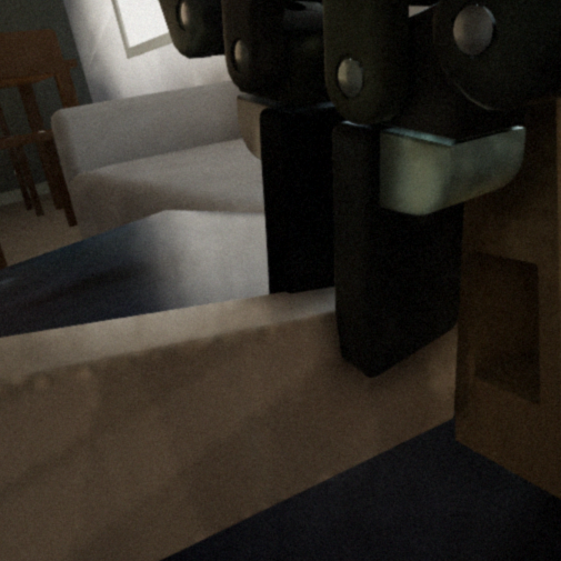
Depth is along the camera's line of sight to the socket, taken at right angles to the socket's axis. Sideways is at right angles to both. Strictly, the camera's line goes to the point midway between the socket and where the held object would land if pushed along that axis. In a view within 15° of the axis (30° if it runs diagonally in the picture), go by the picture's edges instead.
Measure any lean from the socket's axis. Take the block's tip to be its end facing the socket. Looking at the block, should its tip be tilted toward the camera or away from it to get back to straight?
toward

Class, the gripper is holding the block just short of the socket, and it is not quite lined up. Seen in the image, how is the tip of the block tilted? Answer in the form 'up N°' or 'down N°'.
down 3°

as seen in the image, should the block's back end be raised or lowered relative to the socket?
it should be lowered.

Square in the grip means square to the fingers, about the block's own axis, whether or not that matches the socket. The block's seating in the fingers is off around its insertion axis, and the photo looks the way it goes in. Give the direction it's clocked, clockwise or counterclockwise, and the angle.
counterclockwise, 10°

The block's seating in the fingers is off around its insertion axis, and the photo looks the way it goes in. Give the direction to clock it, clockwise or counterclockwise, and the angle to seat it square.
clockwise, 10°

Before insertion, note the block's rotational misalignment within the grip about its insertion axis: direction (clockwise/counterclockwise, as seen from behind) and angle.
Counterclockwise, 10°

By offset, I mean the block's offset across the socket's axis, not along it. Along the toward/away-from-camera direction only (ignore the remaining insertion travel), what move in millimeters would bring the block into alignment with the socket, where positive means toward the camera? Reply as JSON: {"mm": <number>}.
{"mm": 13.8}
